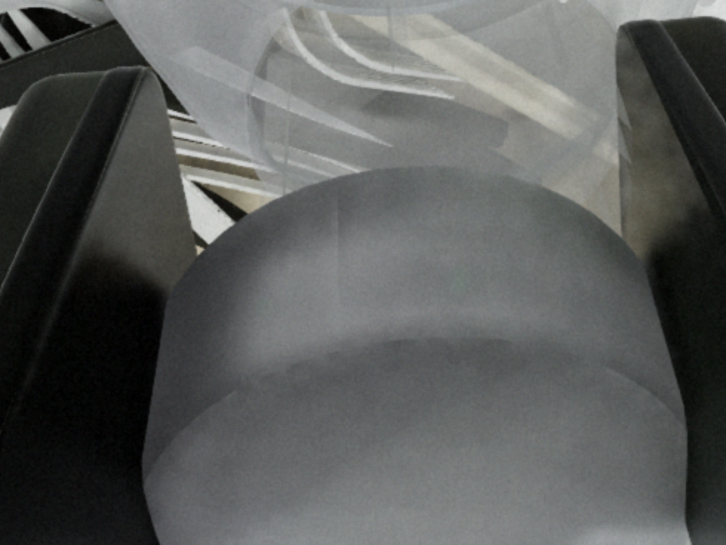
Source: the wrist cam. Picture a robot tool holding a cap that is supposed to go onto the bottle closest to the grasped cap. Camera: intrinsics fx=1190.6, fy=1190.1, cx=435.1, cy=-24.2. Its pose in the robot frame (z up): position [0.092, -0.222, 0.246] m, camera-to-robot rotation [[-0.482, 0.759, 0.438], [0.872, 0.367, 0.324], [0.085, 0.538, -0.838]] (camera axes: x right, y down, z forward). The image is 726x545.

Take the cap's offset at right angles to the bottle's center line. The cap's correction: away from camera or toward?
Toward the camera.

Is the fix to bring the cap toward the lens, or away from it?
Toward the lens, 7.3 mm.

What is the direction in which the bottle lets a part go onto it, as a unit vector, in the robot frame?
[0.00, 0.00, -1.00]

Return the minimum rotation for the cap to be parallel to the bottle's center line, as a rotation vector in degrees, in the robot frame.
[0, -1, 0]

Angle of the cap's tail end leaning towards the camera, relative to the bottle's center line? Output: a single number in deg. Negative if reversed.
0

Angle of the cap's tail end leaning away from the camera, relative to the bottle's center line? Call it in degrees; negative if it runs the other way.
0

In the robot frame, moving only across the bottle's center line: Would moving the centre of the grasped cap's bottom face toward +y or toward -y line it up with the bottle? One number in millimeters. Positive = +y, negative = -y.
-1.3

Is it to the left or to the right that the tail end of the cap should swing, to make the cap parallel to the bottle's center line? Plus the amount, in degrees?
0 deg
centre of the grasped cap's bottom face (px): (410, 344)
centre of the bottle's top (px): (452, 217)
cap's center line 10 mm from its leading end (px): (421, 497)
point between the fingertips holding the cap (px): (398, 185)
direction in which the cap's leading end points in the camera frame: [-0.08, -0.55, 0.83]
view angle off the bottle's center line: 44 deg
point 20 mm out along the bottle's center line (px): (496, 539)
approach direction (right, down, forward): [-0.09, -0.54, 0.84]
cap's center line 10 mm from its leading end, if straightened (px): (423, 496)
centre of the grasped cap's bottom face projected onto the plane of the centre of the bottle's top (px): (407, 310)
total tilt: 1 deg
